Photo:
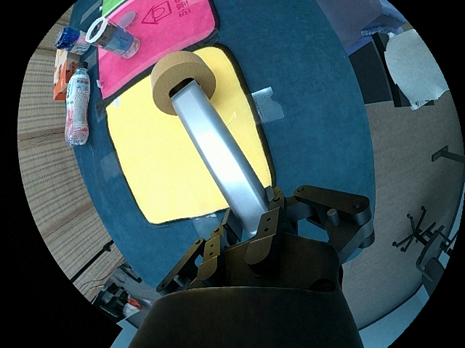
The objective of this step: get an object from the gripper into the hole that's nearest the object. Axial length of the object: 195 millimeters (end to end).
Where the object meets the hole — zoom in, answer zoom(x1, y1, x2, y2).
zoom(90, 30, 260, 200)
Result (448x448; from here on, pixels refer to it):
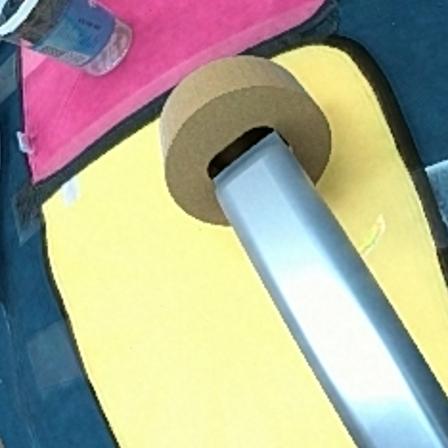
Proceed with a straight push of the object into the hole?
No. Swing the object's tail end 6° left and 17° towards the camera, pivoting on its leading end. Move the object 2 mm right and 7 mm away from the camera. Then guide it straight in.
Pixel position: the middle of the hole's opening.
(250, 162)
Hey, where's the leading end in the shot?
(243, 154)
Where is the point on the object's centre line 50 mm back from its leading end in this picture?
(291, 234)
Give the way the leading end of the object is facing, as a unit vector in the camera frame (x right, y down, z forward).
[-0.51, -0.86, 0.07]
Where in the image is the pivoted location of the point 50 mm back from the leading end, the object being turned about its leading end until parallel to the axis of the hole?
(271, 220)
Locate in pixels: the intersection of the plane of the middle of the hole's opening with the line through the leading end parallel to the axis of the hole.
(242, 152)
